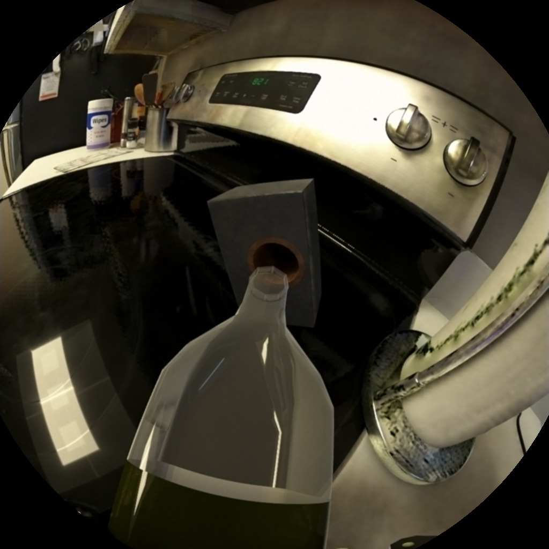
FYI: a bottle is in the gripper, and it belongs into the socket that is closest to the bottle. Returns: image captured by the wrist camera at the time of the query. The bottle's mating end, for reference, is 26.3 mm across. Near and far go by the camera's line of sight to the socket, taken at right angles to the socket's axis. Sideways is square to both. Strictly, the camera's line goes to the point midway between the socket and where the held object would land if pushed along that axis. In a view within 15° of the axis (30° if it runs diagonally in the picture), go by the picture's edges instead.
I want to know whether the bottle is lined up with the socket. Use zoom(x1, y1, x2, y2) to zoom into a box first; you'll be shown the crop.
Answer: zoom(140, 180, 360, 400)
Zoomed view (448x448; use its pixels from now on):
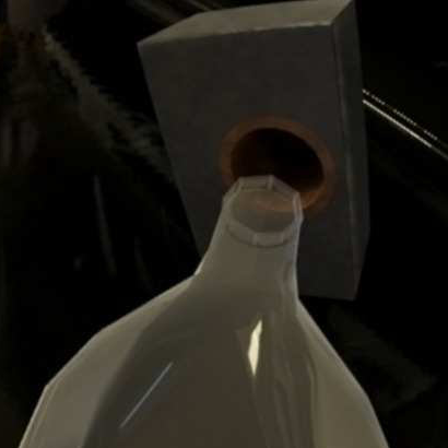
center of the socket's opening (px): (275, 172)
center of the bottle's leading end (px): (263, 207)
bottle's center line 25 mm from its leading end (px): (250, 265)
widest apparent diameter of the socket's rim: 97 px
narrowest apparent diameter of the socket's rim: 79 px
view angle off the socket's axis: 36°
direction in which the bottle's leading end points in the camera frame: [0.12, -0.60, 0.79]
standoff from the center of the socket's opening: 6 mm
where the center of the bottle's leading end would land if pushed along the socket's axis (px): (269, 195)

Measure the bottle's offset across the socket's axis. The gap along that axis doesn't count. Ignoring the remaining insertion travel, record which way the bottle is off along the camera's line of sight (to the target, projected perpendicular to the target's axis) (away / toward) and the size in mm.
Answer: Away, 10 mm

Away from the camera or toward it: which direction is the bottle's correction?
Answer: Toward the camera.

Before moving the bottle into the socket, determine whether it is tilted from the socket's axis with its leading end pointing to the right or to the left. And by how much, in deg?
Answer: 10° left
